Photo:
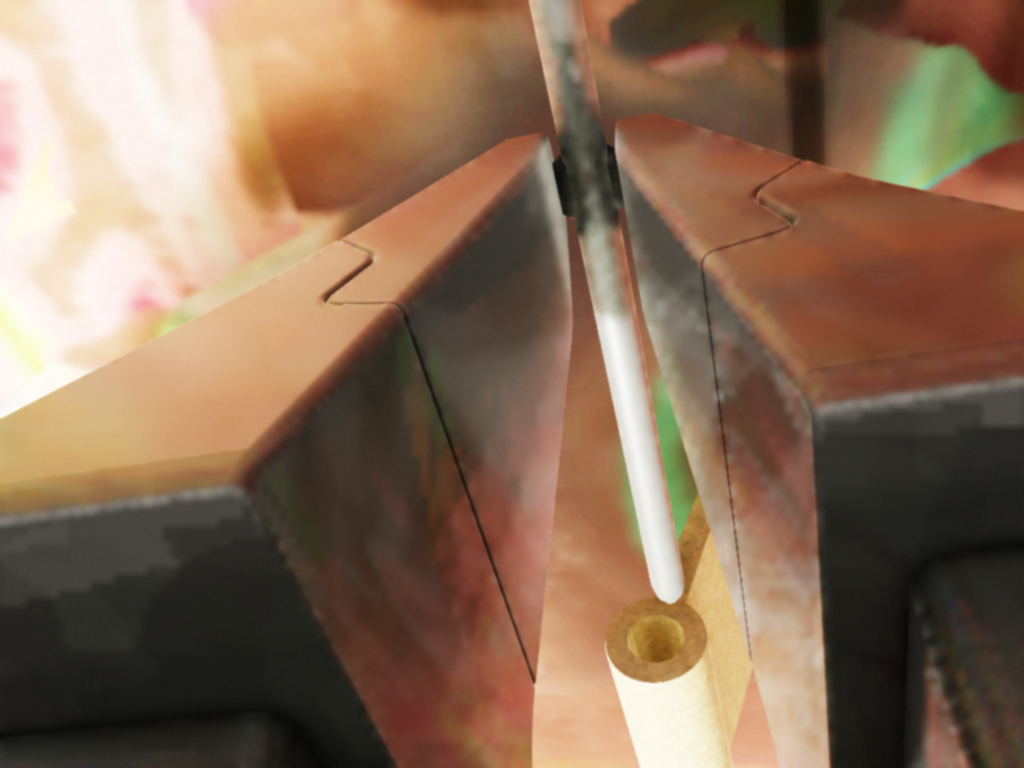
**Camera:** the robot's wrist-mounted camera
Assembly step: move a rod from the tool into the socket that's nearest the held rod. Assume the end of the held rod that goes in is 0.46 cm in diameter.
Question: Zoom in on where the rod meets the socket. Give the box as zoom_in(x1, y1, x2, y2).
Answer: zoom_in(540, 430, 840, 730)
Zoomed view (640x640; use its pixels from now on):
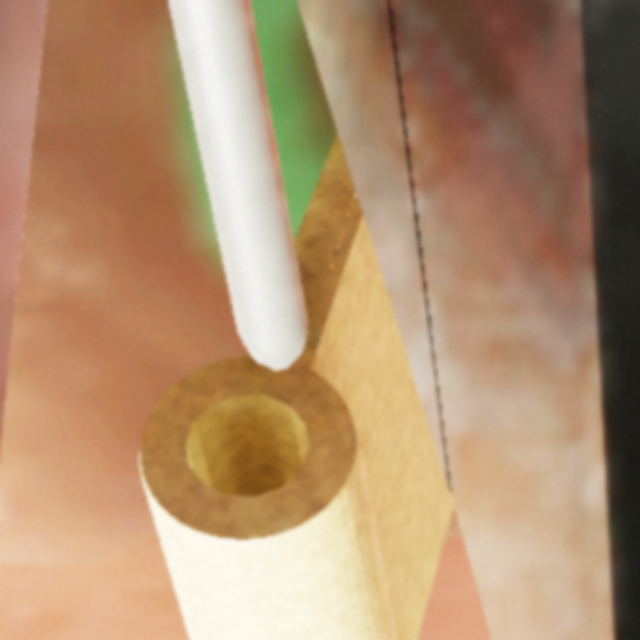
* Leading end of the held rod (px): [279, 360]
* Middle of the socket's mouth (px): [247, 444]
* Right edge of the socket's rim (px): [307, 432]
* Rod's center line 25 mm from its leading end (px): [227, 93]
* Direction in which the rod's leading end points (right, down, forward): [0.21, 0.74, 0.64]
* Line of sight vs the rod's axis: 38 degrees
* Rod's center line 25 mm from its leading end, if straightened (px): [222, 100]
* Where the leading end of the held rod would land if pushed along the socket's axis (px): [301, 460]
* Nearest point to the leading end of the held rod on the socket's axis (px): [222, 344]

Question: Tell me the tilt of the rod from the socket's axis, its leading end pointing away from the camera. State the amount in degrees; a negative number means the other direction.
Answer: -1

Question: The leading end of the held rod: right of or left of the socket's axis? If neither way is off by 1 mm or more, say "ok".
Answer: Right

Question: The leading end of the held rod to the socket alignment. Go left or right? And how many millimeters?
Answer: Left, 3.3 mm

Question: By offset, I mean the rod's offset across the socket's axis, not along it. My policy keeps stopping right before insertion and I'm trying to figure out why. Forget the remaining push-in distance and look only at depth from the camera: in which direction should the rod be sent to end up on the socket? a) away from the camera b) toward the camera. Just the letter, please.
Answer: a

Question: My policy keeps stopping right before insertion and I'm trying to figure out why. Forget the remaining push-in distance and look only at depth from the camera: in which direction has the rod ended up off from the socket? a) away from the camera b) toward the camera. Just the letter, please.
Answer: b
